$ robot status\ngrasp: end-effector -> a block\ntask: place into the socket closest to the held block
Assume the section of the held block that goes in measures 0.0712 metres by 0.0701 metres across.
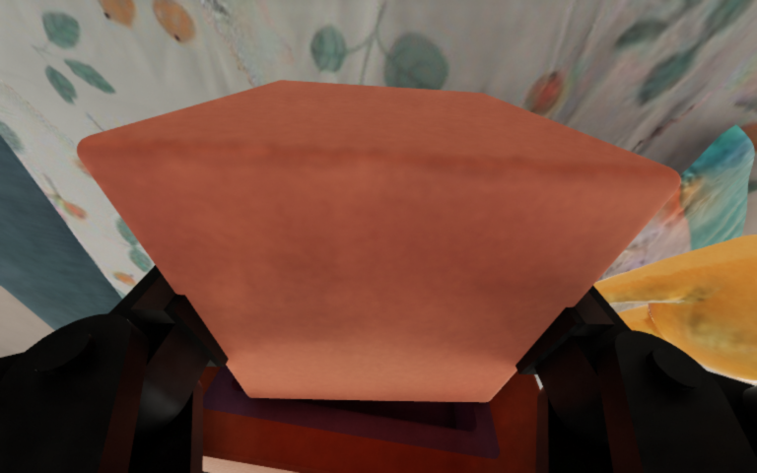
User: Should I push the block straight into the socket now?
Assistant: No. Swing the block's back end 5° right, pivoting on its leading end. Roll it 6° clockwise, as seen from its back end. Then slide it straight in.
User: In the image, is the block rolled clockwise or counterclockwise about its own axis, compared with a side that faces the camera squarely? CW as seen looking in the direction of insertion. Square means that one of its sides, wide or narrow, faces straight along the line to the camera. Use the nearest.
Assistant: Counterclockwise
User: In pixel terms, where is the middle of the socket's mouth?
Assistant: (369, 307)
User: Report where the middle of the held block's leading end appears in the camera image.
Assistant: (372, 302)
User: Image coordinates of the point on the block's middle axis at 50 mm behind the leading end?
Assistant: (379, 191)
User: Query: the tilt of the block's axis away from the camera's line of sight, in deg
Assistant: 37°
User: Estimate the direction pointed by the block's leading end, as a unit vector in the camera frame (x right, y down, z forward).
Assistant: [-0.05, 0.79, 0.61]
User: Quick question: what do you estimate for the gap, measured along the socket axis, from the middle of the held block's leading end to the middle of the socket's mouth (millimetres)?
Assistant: 3.2 mm
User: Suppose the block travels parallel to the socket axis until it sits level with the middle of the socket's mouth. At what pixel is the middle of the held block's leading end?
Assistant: (371, 307)
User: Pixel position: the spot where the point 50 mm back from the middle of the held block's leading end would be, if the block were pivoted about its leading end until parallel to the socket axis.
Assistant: (395, 193)
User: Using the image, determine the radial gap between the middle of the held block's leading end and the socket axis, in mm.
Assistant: 0.8 mm
